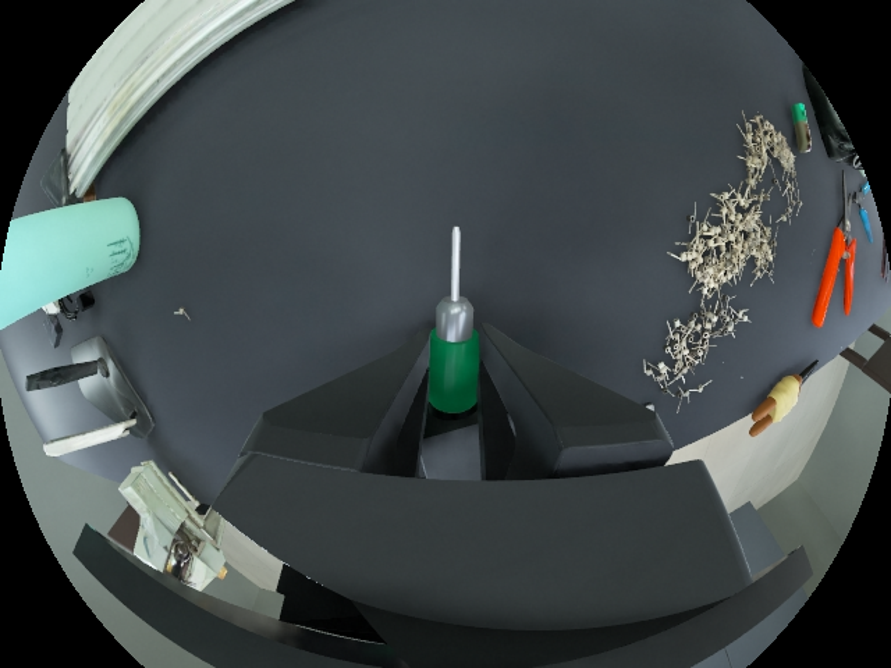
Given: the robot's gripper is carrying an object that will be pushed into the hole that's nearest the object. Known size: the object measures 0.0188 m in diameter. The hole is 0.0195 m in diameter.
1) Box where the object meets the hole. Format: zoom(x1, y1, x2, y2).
zoom(280, 220, 520, 460)
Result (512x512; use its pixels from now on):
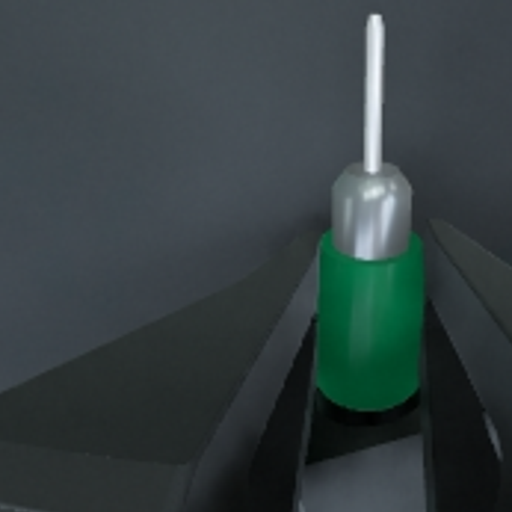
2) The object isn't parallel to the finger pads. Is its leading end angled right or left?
Right
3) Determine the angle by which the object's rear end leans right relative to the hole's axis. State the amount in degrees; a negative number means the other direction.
8
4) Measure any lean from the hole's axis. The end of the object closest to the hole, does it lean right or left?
It leans left.
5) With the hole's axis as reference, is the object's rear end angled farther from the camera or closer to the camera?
Closer
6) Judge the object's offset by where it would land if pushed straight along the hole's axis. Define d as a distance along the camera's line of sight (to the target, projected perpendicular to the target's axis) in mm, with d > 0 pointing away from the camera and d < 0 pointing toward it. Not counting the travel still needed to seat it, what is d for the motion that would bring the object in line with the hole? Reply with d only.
-1.7
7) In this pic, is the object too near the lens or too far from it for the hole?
Too far
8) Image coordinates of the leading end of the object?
(367, 380)
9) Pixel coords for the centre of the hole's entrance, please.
(370, 392)
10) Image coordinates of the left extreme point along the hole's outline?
(315, 400)
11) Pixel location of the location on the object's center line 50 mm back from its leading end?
(373, 97)
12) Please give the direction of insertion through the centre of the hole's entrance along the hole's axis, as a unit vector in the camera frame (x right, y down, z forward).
[0.14, 0.92, 0.38]
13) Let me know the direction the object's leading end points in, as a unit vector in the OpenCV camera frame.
[-0.01, 0.90, 0.43]
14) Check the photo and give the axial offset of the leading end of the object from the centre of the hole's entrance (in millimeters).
1.4 mm
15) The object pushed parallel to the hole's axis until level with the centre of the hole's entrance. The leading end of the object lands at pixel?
(368, 386)
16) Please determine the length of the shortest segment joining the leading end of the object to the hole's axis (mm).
1.7 mm
